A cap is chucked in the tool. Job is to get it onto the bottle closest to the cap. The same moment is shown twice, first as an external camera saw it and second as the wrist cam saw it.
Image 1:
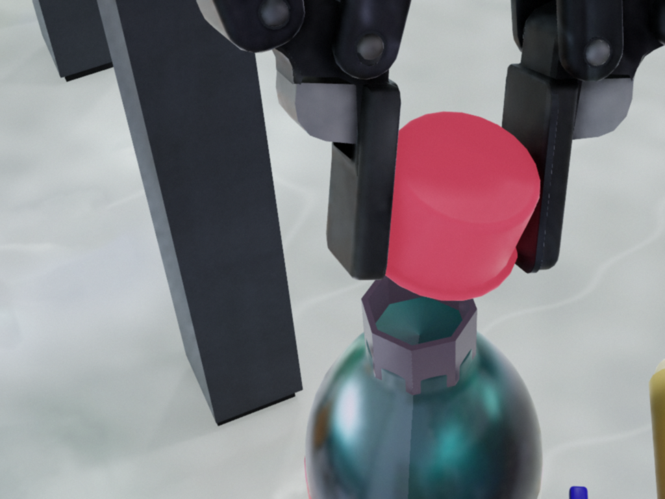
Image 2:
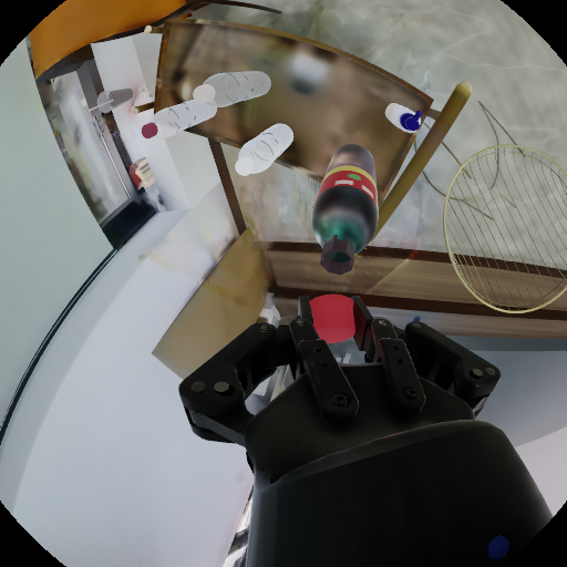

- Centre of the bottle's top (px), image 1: (418, 303)
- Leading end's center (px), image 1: (437, 234)
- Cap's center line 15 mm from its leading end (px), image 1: (457, 186)
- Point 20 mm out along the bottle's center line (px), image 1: (417, 244)
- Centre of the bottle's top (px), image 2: (336, 262)
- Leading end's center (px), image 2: (330, 306)
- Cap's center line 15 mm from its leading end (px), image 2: (331, 327)
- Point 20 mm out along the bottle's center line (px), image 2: (332, 281)
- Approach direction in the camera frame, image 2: [0.27, -0.72, 0.64]
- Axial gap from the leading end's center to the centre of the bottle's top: 34 mm
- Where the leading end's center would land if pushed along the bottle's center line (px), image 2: (336, 272)
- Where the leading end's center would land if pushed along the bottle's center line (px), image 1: (437, 336)
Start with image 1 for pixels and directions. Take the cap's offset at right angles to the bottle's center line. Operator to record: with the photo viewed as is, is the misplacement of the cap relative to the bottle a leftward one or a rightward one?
Rightward
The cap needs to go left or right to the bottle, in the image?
Left
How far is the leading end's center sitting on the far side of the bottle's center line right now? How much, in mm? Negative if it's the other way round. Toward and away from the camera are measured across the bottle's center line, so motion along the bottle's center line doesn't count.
-9
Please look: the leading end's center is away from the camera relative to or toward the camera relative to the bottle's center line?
Toward
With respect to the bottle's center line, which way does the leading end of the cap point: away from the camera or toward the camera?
Away
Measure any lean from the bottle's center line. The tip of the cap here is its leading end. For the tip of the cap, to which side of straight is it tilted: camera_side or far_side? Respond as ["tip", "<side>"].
["tip", "far_side"]
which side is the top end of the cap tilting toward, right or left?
right
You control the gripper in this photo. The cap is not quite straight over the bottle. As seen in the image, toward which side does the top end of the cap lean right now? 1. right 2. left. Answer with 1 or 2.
1
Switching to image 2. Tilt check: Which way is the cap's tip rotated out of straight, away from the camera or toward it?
The tip is rotated 7° toward the camera.
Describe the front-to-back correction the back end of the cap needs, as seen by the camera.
Leaning toward the camera
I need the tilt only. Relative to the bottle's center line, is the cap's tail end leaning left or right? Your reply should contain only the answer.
Right
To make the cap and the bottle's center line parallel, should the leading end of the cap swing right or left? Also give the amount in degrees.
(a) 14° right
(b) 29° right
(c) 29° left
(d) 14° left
a
